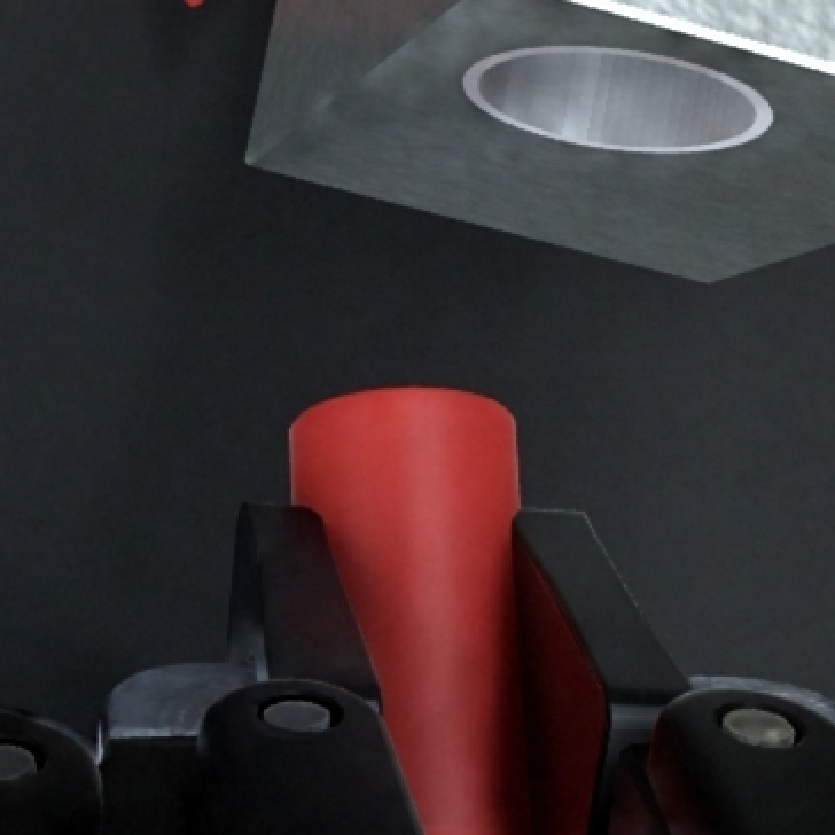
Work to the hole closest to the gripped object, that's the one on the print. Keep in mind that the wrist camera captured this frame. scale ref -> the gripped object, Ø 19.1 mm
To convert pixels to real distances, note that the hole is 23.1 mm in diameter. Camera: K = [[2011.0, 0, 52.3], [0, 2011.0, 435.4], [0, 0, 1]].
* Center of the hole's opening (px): (614,102)
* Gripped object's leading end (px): (401,424)
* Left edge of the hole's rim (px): (477,83)
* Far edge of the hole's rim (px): (601,143)
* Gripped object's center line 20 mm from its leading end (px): (411,651)
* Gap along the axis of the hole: 29.9 mm
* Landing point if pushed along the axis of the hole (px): (463,95)
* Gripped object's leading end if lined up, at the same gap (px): (553,444)
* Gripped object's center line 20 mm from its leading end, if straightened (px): (358,653)

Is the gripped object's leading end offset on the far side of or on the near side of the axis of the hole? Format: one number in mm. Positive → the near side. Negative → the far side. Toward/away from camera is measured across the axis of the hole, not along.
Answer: -3.7

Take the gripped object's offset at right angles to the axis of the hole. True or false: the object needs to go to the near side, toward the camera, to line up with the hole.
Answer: True

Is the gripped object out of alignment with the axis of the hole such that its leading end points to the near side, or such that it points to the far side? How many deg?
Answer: 10.3° to the far side

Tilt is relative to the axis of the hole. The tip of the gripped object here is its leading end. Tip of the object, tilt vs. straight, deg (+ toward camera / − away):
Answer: -10.3°
